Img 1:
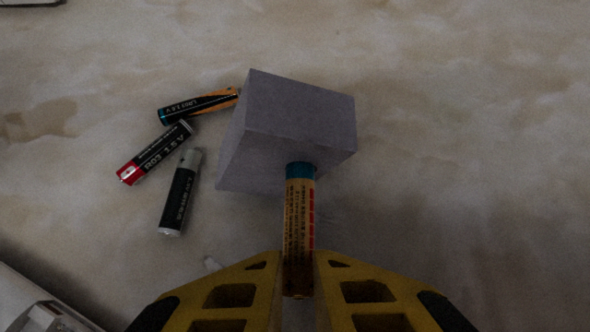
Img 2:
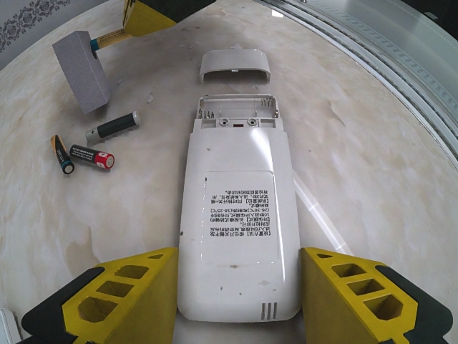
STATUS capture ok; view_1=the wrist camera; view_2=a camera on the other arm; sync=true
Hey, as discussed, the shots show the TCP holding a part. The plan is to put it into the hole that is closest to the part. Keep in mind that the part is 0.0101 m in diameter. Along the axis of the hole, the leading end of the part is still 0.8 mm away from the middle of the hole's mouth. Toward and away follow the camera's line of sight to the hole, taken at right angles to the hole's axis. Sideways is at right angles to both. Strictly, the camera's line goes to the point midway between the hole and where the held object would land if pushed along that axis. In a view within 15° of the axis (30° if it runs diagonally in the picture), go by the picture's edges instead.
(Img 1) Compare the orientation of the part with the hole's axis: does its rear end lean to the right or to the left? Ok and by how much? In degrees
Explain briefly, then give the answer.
Leading end at (300, 164)
30 mm back along its center line: (298, 253)
If it were straight, that would be at (298, 253)
The difference has a component of 0.0 px to the left
At about 3.18 px/mm, that's 0.0 / 3.18 = 0.0 mm
Its rear end leans asin(0.0 / 30) = 0° that way
Answer: 0°

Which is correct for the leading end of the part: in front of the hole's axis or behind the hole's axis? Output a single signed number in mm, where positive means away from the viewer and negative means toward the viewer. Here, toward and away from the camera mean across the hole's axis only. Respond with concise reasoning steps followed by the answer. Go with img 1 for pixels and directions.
Img 1: leading end at (300, 164), hole at (301, 169)
Img 2: leading end at (91, 46), hole at (93, 53)
Let g be the gap along the axis, d the offset away from img 1's camera, and s the offset to the right in img 1
s ≈ -0.4 mm
In img 1 it looks -1.7 mm out along the axis: 0.93 g + 0.37 d = -1.7
In img 2 it looks -6.2 mm across the axis (down is positive): 0.93 d - 0.36 s = -6.2
Solving: g = 0.9 mm, d = -6.8 mm
Answer: -6.8

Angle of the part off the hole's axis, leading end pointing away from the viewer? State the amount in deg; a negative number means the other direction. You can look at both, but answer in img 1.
-5
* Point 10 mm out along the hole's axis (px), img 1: (300, 195)
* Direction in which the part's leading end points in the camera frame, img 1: [0.02, -0.95, 0.30]
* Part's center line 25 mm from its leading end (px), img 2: (120, 35)
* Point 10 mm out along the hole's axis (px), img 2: (104, 47)
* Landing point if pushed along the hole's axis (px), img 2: (90, 46)
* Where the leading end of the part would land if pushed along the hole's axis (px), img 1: (300, 162)
